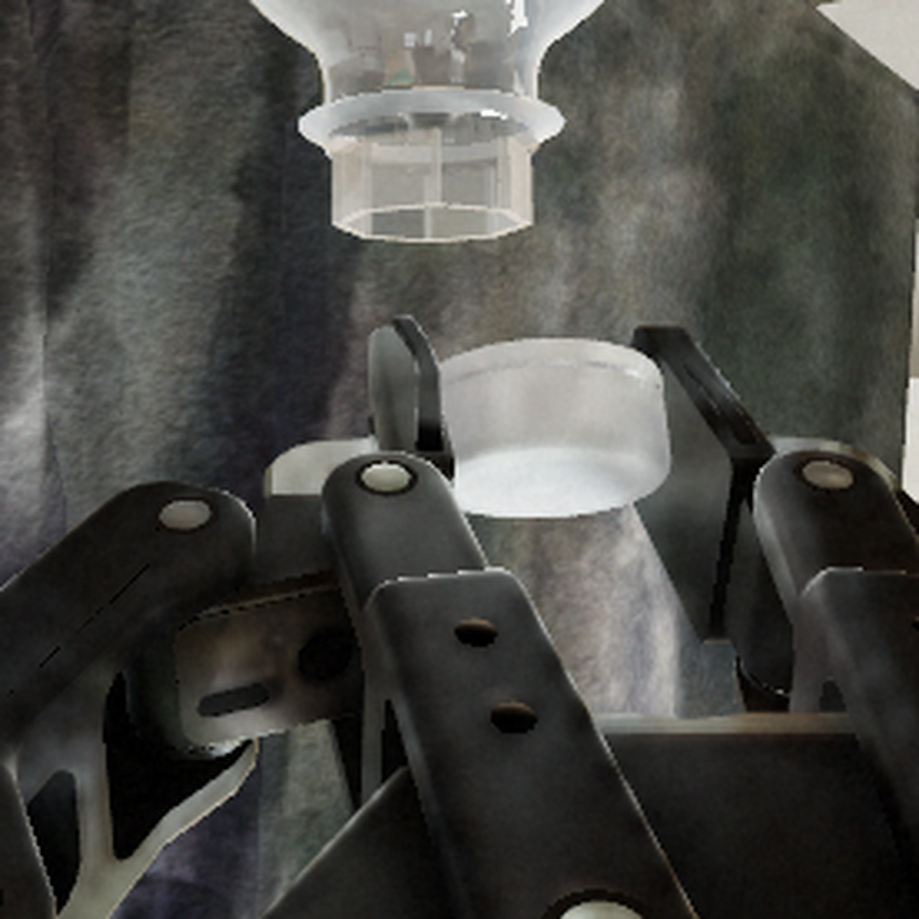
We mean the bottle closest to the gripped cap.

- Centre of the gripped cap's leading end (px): [538, 386]
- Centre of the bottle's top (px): [432, 224]
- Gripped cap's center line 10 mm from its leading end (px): [544, 467]
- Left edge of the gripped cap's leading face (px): [417, 392]
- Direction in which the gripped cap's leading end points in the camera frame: [-0.01, -0.89, 0.45]
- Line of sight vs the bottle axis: 79°
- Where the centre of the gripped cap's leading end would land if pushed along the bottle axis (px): [534, 232]
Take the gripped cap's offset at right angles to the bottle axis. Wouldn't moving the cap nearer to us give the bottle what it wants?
Yes
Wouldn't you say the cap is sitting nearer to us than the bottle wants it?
No
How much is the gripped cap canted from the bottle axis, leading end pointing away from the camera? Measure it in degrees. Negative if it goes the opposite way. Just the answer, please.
17
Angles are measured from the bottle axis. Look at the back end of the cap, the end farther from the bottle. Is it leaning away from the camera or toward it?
Toward it
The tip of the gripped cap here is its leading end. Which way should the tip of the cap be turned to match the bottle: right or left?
Right
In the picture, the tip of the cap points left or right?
left
